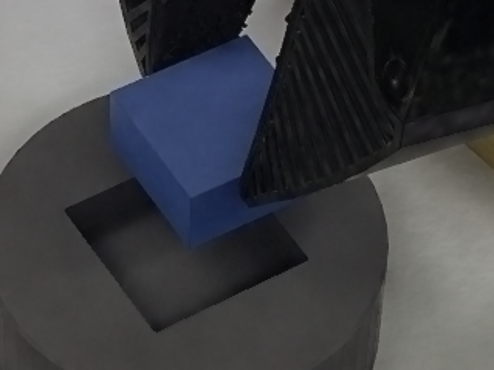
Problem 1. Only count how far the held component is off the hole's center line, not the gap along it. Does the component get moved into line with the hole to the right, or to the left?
left
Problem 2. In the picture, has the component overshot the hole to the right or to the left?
It has overshot to the right.
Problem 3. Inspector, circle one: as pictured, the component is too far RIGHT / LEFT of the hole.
Right
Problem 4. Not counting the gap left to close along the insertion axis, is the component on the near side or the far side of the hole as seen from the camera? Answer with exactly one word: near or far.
far
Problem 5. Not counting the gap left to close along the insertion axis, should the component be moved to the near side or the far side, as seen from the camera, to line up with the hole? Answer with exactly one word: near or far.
near
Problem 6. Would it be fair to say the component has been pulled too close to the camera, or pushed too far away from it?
pushed
